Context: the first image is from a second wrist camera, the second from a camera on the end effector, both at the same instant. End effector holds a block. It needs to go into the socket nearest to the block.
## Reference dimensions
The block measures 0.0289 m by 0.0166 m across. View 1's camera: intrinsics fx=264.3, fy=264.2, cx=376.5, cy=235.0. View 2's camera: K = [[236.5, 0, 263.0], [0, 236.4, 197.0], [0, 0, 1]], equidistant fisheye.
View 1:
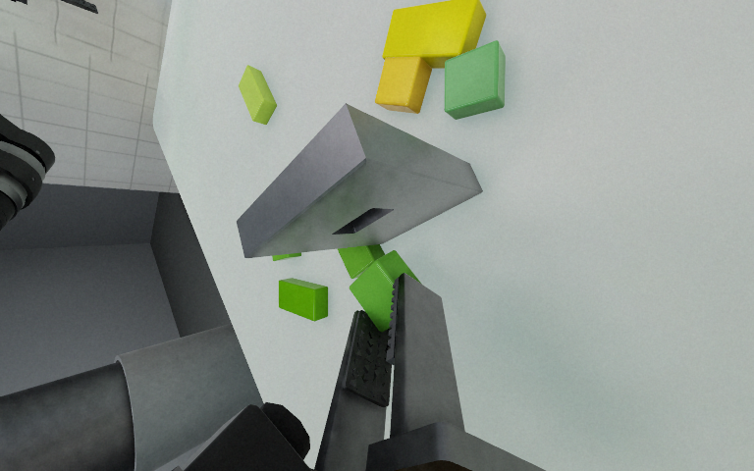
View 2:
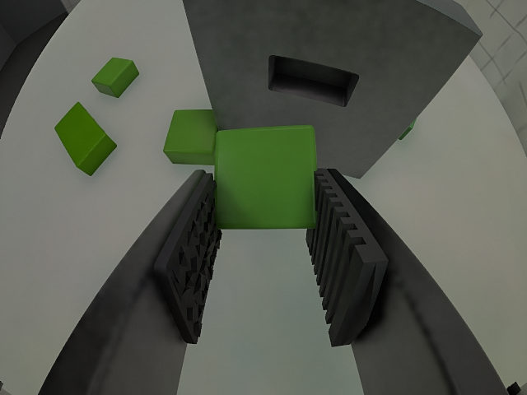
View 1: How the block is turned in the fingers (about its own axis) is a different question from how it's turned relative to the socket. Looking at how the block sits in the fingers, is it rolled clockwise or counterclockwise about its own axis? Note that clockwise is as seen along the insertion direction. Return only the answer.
counterclockwise
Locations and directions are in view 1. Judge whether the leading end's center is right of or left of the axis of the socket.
left
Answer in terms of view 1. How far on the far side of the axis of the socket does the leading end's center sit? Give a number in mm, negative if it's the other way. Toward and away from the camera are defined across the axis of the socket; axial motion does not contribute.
11.3
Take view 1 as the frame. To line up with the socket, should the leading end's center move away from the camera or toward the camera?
toward
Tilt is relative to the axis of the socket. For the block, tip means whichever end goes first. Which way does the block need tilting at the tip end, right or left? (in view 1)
Right
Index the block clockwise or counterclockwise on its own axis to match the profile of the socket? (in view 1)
clockwise
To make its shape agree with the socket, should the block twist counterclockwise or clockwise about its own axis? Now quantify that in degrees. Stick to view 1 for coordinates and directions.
7° clockwise
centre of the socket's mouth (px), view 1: [362, 222]
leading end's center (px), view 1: [370, 268]
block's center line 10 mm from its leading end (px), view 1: [382, 284]
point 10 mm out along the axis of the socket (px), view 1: [368, 240]
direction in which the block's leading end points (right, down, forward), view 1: [-0.60, -0.77, 0.20]
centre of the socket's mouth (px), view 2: [310, 81]
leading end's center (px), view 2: [267, 135]
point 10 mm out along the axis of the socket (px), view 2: [306, 102]
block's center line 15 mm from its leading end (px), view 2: [267, 182]
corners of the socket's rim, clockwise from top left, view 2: [268, 54], [360, 75], [345, 107], [268, 90]
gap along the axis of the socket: 21.7 mm
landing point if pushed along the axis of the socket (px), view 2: [280, 88]
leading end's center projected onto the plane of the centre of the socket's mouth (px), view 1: [357, 230]
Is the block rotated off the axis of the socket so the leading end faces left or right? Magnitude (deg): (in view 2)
15° left
